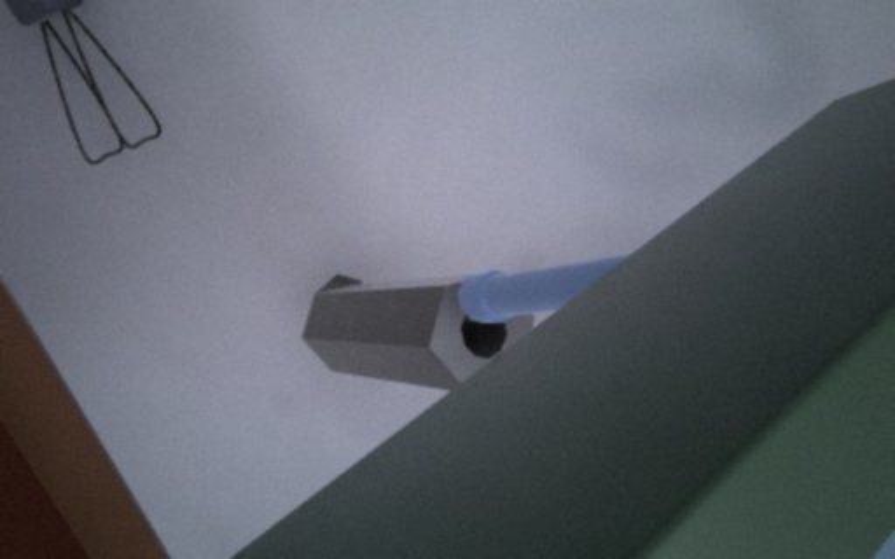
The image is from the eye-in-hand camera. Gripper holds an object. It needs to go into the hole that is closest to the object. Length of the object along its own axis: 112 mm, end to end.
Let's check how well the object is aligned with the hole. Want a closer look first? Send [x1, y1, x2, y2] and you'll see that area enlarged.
[390, 140, 640, 390]
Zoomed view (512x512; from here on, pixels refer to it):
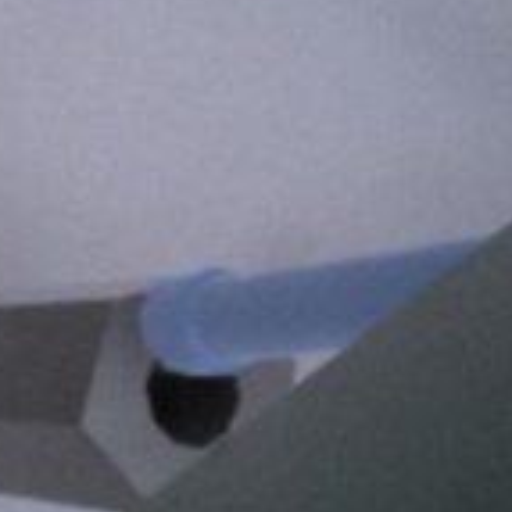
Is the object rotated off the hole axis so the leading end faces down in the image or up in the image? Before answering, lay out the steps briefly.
Leading end at (180,325)
30 mm back along its center line: (385,301)
If it were straight, that would be at (426,316)
The difference has a component of 15.0 px up in the image
At about 17.39 px/mm, that's 15.0 / 17.39 = 0.9 mm
Its tail end leans asin(0.9 / 30) = 2° that way, so its leading end points down in the image
So: down
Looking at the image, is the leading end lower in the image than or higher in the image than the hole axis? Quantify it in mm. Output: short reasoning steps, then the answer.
Leading end at (180,325), hole at (192,394)
Gap along the axis ≈ 4.2 mm
Pushed straight in, it lands at (153,326)
Its miss has a component of 68.0 px up in the image
Scale that way ≈ 13.47 px/mm
Offset = 68.0 / 13.47 = 5.0 mm
So: 5.0 mm higher
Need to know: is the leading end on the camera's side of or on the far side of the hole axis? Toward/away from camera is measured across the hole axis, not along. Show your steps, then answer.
Leading end at (180,325), hole at (192,394)
Gap along the axis ≈ 4.2 mm
Pushed straight in, it lands at (153,326)
Its miss has a component of 39.0 px towards the camera
Scale that way ≈ 11.87 px/mm
Offset = 39.0 / 11.87 = 3.3 mm
So: camera's side
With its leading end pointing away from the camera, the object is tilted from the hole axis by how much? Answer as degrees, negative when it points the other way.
5
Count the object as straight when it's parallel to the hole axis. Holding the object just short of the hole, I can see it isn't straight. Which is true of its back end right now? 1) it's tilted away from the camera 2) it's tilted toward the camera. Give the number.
2
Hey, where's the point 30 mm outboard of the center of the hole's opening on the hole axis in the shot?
(430,402)
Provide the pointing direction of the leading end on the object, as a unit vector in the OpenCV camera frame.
[-0.36, 0.07, 0.93]
